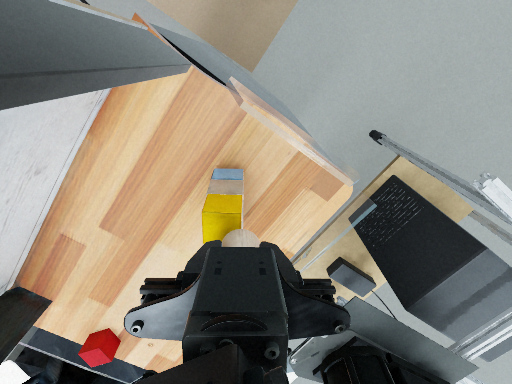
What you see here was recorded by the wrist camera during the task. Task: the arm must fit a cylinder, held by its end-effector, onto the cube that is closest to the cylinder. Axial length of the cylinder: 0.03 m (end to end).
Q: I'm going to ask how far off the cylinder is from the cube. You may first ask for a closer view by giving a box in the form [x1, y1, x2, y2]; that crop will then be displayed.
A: [160, 180, 310, 330]
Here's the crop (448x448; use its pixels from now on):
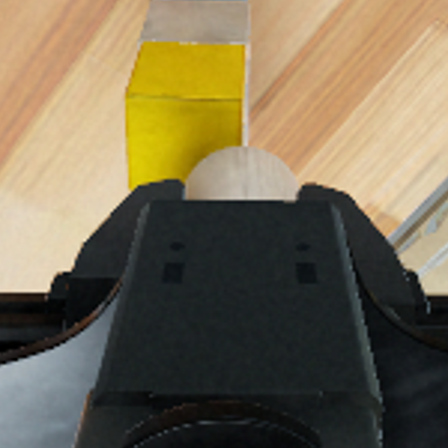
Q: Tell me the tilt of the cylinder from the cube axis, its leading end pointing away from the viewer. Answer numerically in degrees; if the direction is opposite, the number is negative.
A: 11
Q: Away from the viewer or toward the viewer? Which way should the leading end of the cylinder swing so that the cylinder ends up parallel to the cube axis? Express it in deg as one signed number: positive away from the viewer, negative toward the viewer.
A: -11
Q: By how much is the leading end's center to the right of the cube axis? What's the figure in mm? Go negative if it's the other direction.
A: 15.1
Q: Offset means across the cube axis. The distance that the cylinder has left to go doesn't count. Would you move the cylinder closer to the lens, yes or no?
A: Yes
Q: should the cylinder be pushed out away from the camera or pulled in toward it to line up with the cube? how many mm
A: pulled in toward the camera, 9.5 mm
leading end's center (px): (241, 200)
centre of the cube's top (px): (183, 147)
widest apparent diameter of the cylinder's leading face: 119 px
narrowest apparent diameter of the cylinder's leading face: 108 px
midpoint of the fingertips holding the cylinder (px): (241, 222)
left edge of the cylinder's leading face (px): (182, 195)
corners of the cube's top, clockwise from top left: (123, 95), (243, 98), (240, 196), (127, 193)
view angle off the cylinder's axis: 26 degrees
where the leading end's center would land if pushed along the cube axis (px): (242, 185)
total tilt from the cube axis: 11 degrees
